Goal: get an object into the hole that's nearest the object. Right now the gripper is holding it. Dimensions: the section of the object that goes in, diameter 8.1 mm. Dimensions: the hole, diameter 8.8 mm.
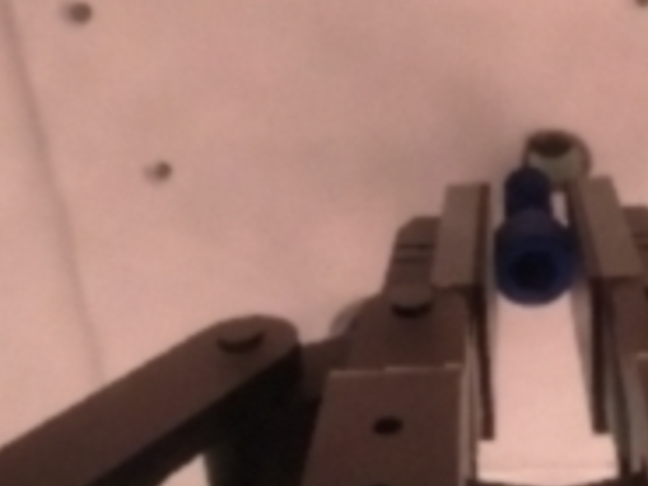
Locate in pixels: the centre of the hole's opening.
x=554, y=161
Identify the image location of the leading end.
x=526, y=186
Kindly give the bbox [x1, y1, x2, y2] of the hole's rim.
[529, 138, 580, 184]
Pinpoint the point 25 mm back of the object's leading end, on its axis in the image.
x=532, y=261
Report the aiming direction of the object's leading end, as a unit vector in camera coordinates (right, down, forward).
[0.00, -0.44, 0.90]
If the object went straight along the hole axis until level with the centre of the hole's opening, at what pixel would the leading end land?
x=526, y=182
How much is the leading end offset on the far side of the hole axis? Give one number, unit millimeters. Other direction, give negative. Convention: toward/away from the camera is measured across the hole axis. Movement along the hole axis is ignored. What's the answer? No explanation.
3.5
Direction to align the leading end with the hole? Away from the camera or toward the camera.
toward
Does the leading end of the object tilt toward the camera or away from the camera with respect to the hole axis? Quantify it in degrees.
away, 1.6°
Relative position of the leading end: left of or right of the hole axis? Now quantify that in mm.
left, 5.2 mm
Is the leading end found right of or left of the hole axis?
left
